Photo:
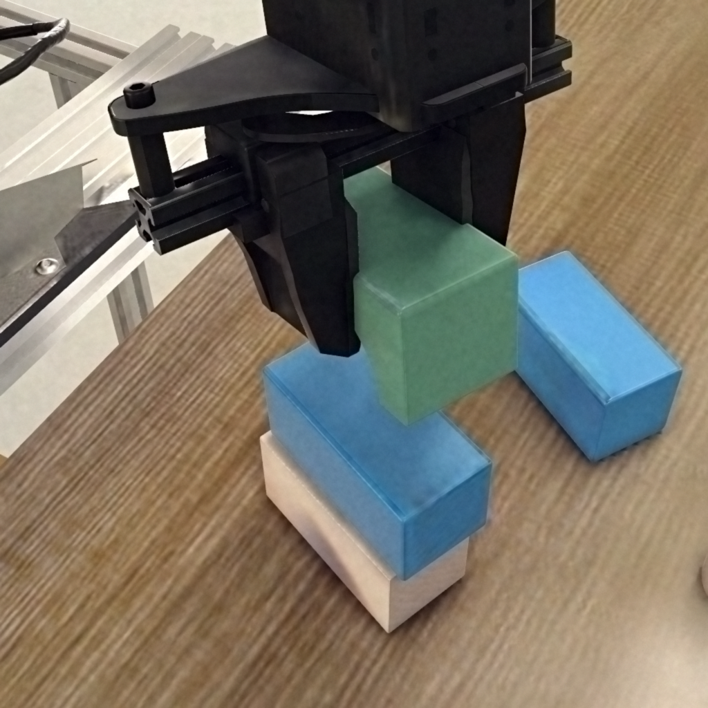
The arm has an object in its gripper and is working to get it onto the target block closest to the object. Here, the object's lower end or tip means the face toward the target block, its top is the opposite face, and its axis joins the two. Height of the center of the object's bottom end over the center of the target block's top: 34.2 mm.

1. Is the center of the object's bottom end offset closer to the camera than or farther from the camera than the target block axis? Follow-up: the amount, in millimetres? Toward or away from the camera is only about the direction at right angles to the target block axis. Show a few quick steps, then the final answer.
Lower end at (383, 332), target block at (373, 411)
Gap along the axis ≈ 34.2 mm
Pushed straight on, it lands at (382, 423)
Its miss has a component of 11.7 px closer to the camera
Scale that way ≈ 3.06 px/mm
Offset = 11.7 / 3.06 = 3.8 mm
Answer: closer, 3.8 mm

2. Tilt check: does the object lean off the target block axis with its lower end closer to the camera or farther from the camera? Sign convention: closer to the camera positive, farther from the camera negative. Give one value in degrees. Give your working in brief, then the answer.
If it were straight, the object would be seen about 43° from end-on
It's seen about 53° from end-on
Its top leans 53 - 43 = 10° farther from the camera, so its lower end points closer to the camera
Answer: +10

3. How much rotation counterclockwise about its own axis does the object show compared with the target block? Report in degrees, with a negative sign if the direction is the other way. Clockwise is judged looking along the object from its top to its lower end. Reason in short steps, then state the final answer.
Across its lower end, its midline runs from (328, 358) to (435, 306)
Matched to the target block, that would run from (330, 359) to (433, 305)
So it's rolled about 3° clockwise
Answer: -3

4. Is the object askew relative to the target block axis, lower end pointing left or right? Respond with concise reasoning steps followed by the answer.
Lower end at (383, 332)
20 mm back along its center line: (375, 260)
If it were straight, that would be at (383, 269)
The difference has a component of 7.8 px left
At about 4.55 px/mm, that's 7.8 / 4.55 = 1.7 mm
Its top leans asin(1.7 / 20) = 5° that way, so its lower end points right
Answer: right

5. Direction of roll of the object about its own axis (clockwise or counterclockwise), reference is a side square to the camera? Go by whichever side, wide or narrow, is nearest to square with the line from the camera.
counterclockwise

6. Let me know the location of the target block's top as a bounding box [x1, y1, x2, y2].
[258, 317, 497, 523]

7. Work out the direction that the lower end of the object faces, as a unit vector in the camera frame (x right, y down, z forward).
[0.10, 0.78, 0.62]

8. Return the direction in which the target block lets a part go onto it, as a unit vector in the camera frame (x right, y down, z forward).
[0.02, 0.67, 0.74]

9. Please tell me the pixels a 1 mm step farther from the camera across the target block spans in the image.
3.0
